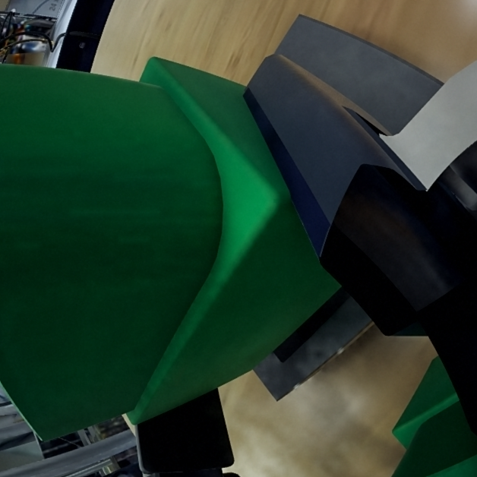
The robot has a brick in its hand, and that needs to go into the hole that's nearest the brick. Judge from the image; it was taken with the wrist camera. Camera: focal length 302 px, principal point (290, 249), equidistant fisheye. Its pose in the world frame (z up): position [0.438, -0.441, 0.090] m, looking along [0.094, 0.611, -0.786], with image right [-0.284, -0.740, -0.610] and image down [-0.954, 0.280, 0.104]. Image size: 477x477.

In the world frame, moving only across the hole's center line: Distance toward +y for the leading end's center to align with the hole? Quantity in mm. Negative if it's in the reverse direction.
-2.2
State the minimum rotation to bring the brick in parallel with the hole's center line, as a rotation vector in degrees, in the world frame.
[0, 0, 0]
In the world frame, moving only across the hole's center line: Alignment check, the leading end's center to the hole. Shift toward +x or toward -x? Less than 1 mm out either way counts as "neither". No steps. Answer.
neither
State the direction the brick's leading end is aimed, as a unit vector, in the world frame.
[-0.01, 0.00, -1.00]
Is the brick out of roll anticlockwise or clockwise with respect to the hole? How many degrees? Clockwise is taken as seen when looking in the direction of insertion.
clockwise, 2.9 degrees
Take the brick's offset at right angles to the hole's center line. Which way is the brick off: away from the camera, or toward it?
away
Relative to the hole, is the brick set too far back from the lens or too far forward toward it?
Too far back from the lens, 2.1 mm.
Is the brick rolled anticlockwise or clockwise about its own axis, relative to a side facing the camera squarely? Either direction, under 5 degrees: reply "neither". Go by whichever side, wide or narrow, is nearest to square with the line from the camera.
anticlockwise
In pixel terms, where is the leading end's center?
(274, 260)
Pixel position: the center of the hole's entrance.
(305, 251)
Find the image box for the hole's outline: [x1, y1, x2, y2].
[223, 111, 439, 364]
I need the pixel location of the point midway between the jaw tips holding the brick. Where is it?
(213, 242)
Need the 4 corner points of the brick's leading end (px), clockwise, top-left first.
(309, 111), (416, 209), (249, 371), (197, 288)
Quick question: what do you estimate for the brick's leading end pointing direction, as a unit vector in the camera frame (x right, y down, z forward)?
[0.61, -0.10, 0.79]
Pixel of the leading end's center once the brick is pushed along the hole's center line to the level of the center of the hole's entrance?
(299, 255)
